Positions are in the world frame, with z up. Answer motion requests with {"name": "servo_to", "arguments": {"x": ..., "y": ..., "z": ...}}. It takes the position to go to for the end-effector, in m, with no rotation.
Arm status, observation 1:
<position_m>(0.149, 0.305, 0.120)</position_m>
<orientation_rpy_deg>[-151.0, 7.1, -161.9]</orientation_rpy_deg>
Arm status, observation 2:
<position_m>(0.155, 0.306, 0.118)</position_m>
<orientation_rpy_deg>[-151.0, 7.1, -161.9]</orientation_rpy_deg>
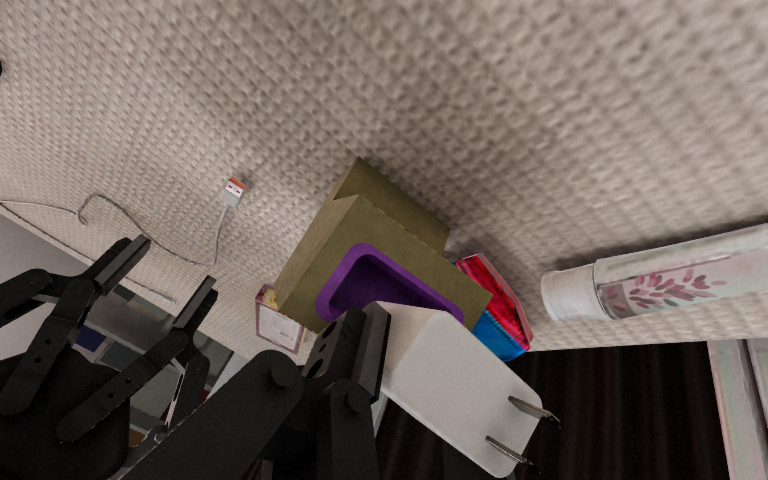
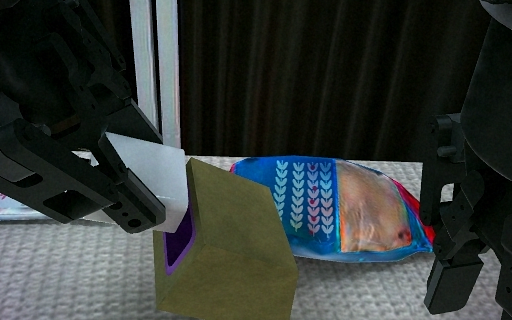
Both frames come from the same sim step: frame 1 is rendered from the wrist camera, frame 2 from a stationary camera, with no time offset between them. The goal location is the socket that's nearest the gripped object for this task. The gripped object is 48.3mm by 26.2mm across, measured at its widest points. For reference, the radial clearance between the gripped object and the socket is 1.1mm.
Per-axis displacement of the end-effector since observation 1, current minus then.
(0.006, 0.001, -0.002)

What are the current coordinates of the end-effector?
(0.155, 0.306, 0.118)

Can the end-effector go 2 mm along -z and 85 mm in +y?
{"name": "servo_to", "arguments": {"x": 0.155, "y": 0.391, "z": 0.116}}

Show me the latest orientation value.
[-151.0, 7.1, -161.9]
